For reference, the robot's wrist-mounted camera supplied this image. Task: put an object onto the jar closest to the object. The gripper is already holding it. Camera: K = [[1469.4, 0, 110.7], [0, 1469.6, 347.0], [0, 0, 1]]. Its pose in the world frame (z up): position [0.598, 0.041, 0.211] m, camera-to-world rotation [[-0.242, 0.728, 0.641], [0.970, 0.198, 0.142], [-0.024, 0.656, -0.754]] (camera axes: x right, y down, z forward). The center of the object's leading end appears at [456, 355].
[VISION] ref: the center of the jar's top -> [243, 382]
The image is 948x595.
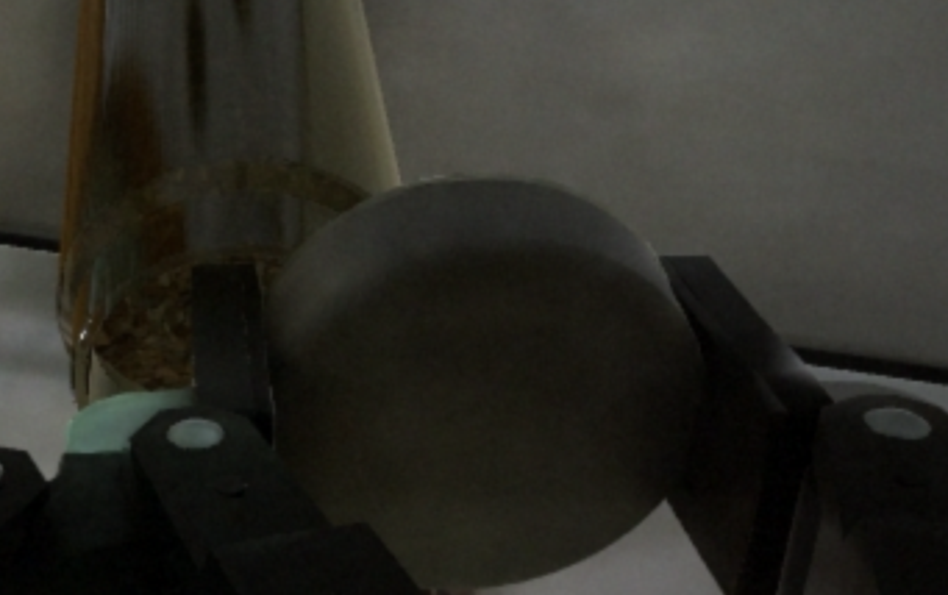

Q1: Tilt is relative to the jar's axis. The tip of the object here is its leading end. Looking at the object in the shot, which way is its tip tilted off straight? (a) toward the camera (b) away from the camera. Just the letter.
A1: b
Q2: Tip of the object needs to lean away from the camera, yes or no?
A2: No
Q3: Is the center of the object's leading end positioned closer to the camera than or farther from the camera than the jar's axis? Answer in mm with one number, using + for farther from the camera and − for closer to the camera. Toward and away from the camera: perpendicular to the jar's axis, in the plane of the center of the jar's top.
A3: -2.2
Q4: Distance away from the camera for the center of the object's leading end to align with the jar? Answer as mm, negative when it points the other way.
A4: 2.2
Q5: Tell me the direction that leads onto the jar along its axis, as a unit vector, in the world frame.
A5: [0.00, 0.00, -1.00]
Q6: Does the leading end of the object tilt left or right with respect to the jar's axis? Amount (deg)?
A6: 1° left
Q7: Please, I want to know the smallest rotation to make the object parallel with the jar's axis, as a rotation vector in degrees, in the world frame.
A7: [-1, 6, 0]
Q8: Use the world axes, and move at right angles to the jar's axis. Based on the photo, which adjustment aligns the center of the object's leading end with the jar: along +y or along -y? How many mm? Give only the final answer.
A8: 20.0 mm -y
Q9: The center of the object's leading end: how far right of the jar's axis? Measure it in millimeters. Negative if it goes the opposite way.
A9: 23.4
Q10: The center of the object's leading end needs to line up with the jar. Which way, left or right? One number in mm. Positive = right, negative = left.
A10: -23.4
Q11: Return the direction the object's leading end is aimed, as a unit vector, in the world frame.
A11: [0.10, 0.02, -0.99]
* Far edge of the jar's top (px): [268, 500]
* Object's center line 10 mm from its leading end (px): [473, 412]
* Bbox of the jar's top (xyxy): [70, 243, 420, 501]
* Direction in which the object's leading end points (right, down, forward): [0.02, -0.58, 0.82]
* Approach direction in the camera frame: [0.02, -0.66, 0.75]
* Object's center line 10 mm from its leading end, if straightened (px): [472, 420]
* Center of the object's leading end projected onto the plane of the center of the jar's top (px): [452, 338]
